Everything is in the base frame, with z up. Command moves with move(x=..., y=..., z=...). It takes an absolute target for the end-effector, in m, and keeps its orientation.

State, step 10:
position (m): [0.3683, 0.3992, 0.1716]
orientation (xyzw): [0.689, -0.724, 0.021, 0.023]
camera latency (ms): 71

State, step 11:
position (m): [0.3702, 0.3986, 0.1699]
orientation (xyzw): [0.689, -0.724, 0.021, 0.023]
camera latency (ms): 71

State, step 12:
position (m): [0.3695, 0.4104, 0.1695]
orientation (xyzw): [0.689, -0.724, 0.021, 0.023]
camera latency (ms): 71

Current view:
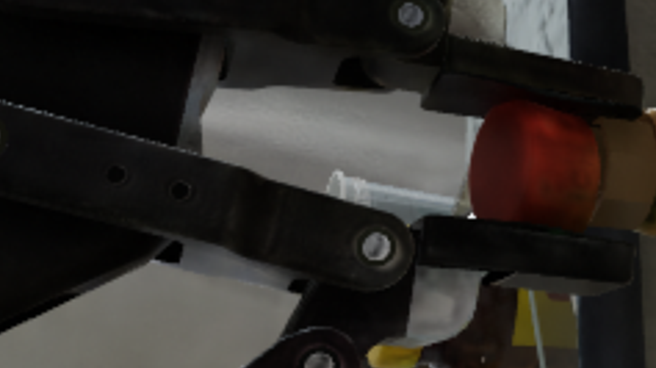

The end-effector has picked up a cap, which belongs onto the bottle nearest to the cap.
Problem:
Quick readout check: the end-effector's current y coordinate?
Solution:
0.4104 m
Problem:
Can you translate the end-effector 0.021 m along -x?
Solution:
move(x=0.3485, y=0.4104, z=0.1695)
